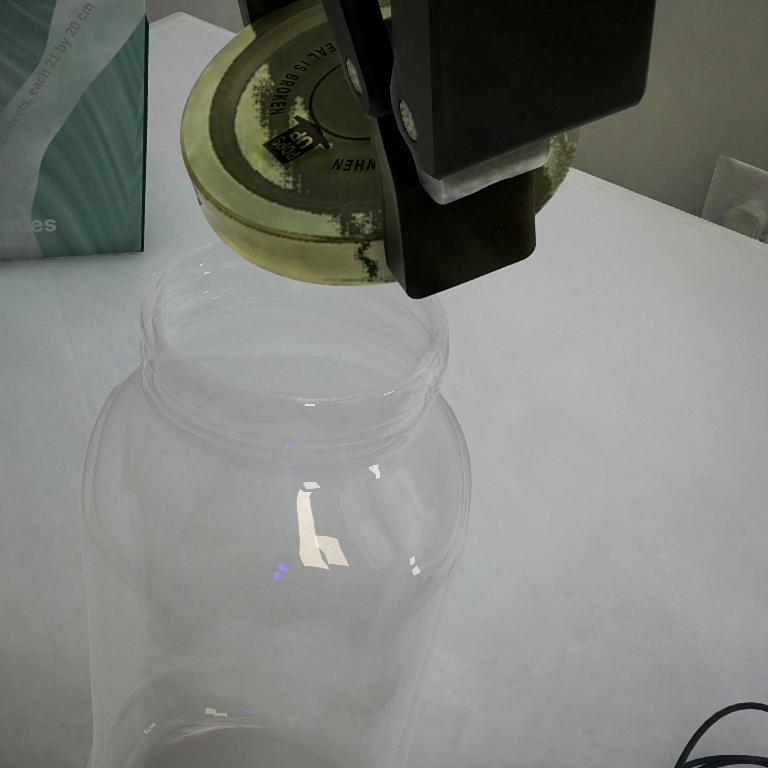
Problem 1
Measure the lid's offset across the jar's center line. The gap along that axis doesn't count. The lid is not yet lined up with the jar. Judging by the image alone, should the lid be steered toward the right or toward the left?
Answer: Toward the left

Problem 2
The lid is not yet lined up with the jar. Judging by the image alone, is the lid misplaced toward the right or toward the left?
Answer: Toward the right

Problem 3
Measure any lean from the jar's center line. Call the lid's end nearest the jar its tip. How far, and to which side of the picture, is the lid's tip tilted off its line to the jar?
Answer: 17° to the right

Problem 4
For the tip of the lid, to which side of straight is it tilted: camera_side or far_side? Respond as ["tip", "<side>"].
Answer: ["tip", "far_side"]

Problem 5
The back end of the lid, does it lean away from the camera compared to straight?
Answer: No

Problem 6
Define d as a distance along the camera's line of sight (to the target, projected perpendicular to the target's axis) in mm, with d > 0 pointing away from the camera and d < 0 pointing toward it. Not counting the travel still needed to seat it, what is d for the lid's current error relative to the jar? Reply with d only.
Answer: -17.1

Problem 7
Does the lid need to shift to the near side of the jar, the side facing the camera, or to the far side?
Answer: far

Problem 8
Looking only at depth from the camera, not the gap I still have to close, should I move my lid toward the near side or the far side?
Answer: Toward the far side.
